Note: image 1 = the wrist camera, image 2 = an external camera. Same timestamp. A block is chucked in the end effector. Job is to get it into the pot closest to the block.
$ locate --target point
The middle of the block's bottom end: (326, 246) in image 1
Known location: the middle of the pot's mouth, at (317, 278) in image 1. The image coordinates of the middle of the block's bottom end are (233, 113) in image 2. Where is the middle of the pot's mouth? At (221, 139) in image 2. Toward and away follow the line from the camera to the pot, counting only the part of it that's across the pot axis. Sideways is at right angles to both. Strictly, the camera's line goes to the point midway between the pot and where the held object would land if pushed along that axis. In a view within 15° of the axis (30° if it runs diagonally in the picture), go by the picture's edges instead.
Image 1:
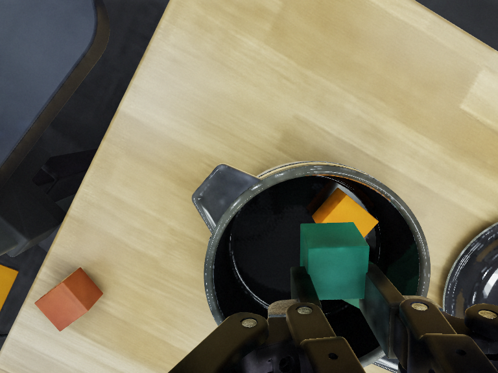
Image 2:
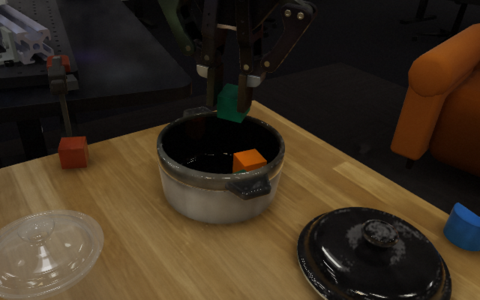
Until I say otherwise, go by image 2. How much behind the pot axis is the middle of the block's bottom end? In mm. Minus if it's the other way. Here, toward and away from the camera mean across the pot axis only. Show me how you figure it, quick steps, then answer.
Image 2: leading end at (233, 113), pot at (221, 139)
Image 1: leading end at (326, 246), pot at (317, 278)
Let g be the gap along the axis, d the offset away from image 2's camera, and s the offset to the right in image 2
s ≈ 10.7 mm
In image 2 it looks 26.0 mm out along the axis: 0.86 g + 0.51 d - 0.01 s = 26.0
In image 1 it looks -12.9 mm out along the axis: 0.43 g - 0.9 d - 0.04 s = -12.9
Solving: g = 17.3 mm, d = 22.1 mm
Answer: 22.1

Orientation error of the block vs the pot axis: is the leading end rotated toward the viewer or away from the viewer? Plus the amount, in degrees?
8 deg away

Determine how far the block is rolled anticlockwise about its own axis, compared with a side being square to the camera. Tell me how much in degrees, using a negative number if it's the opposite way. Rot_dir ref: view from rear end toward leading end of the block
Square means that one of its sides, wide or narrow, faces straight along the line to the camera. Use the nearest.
-23

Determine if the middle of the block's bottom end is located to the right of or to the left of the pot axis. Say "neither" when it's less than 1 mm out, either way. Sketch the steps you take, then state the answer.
Leading end at (233, 113), pot at (221, 139)
Gap along the axis ≈ 17.3 mm
Pushed straight in, it lands at (233, 129)
Its miss has a component of 10.7 px to the right
Scale that way ≈ 1.0 px/mm
Offset = 10.7 / 1.0 = 10.7 mm
Answer: Right

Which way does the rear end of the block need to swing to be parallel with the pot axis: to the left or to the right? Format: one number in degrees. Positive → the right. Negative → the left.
3

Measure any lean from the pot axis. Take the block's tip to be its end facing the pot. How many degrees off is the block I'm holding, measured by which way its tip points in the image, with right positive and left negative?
3°
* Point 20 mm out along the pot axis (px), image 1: (324, 296)
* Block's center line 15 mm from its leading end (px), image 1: (332, 261)
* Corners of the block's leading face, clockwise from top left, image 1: (300, 223), (353, 221), (351, 268), (299, 270)
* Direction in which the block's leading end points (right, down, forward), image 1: [0.01, -0.31, 0.95]
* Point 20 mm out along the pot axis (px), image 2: (222, 121)
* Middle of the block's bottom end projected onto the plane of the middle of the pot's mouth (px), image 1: (320, 235)
